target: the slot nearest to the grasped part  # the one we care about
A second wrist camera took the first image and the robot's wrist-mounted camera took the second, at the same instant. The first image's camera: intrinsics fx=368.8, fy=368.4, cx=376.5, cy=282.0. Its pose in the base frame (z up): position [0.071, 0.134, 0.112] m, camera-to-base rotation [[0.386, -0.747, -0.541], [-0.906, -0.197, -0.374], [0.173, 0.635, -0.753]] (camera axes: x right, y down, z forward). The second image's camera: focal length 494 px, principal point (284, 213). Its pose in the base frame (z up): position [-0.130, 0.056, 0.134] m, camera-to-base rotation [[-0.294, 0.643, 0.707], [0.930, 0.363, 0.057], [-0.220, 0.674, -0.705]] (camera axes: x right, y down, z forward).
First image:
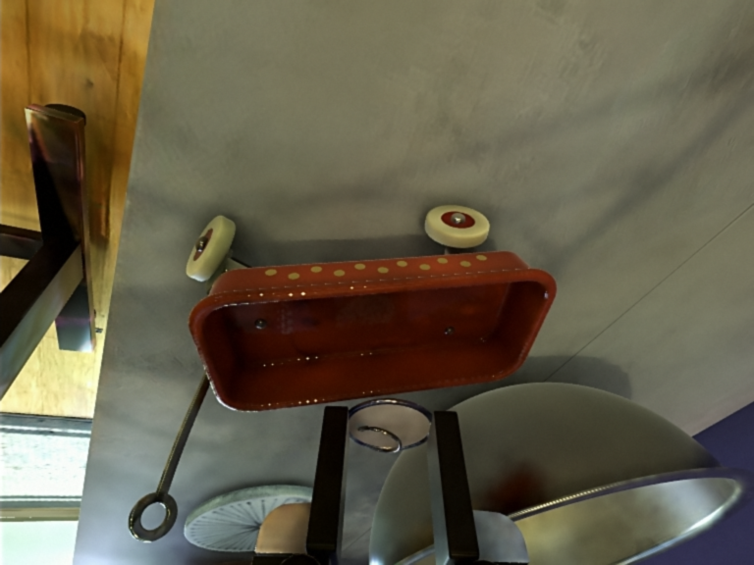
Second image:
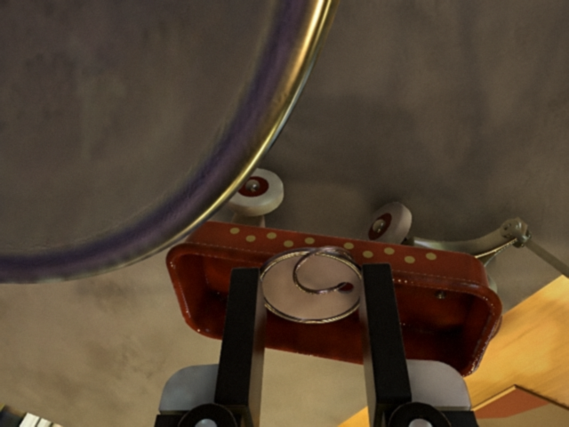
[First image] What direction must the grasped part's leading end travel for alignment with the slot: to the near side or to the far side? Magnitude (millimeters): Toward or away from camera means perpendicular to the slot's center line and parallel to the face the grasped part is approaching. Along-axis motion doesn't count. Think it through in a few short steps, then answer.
The first image: leading end at (386, 421), slot at (384, 349)
The second image: leading end at (314, 281), slot at (321, 318)
Let g be the gap along the axis, d the offset away from the first image's camera, and s the offset to the right in the first image
s ≈ -4.3 mm
In the first image it looks 22.8 mm out along the axis: 0.78 g + 0.62 d + 0.02 s = 22.8
In the second image it looks -8.9 mm out along the axis: 0.82 g - 0.54 d + 0.17 s = -8.9
Solving: g = 7.8 mm, d = 27.0 mm
So: 27.0 mm to the near side

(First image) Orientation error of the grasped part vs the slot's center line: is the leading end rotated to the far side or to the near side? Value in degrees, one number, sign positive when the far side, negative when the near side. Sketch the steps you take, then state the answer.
Leading end at (386, 421)
10 mm back along its center line: (386, 452)
If it were straight, that would be at (392, 451)
The difference has a component of 0.4 px to the near side
At about 1.49 px/mm, that's 0.4 / 1.49 = 0.3 mm
Its back end leans asin(0.3 / 10) = 2° that way, so its leading end points to the far side
So: 2

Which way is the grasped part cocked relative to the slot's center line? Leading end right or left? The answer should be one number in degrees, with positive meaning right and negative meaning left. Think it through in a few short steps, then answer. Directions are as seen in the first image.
Leading end at (386, 421)
10 mm back along its center line: (386, 452)
If it were straight, that would be at (392, 451)
The difference has a component of 6.1 px left
At about 3.28 px/mm, that's 6.1 / 3.28 = 1.9 mm
Its back end leans asin(1.9 / 10) = 11° that way, so its leading end points right
So: 11
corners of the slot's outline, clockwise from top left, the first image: (192, 309), (557, 279), (512, 375), (230, 411)
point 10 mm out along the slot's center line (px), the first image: (391, 377)
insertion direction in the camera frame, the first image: [-0.17, -0.63, 0.75]
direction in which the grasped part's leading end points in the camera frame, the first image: [0.02, -0.64, 0.76]
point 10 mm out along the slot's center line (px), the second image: (316, 345)
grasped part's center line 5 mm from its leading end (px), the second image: (314, 296)
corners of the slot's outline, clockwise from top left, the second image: (168, 251), (497, 298), (464, 379), (193, 332)
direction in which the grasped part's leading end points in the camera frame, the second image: [0.03, -0.68, 0.73]
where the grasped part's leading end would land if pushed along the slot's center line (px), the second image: (319, 260)
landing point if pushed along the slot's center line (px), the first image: (382, 400)
